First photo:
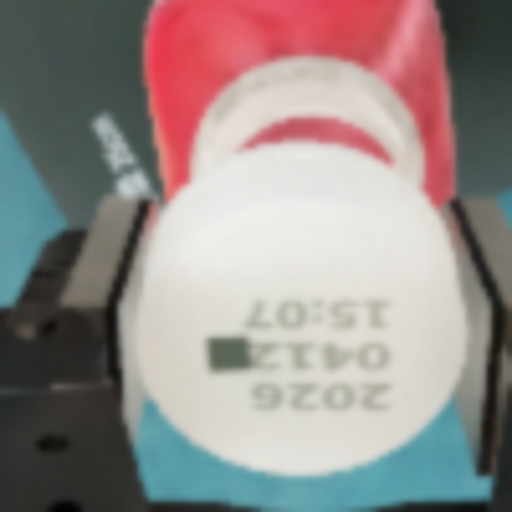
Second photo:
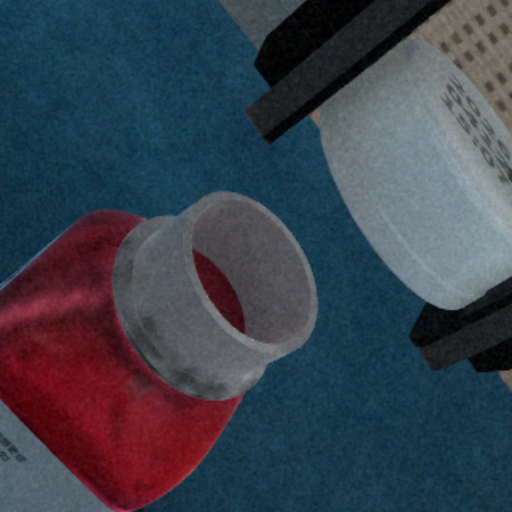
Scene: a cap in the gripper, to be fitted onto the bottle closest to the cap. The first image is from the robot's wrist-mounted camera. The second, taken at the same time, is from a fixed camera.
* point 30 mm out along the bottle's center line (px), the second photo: (376, 192)
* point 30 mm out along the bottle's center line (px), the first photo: (318, 286)
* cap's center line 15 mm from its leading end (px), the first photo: (301, 345)

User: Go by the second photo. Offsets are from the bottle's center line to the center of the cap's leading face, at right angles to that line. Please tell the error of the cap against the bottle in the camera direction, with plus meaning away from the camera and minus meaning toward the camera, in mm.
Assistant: -2.4 mm

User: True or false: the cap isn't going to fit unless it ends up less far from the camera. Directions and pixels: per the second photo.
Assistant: False

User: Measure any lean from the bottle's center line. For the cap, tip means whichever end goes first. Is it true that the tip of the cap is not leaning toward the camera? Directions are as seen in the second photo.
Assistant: No

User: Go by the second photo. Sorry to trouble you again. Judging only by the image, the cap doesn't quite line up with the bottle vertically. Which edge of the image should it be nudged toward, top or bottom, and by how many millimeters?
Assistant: Top, 3.0 mm

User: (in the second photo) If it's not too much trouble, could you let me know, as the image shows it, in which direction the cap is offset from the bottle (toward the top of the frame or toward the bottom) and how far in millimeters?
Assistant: Toward the bottom of the frame, 3.0 mm
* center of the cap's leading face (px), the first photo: (299, 280)
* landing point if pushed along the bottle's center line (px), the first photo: (295, 188)
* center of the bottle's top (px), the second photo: (255, 269)
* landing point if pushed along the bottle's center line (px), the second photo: (256, 287)
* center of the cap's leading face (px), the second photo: (400, 198)
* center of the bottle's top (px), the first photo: (311, 205)
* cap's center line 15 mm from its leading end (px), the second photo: (475, 147)
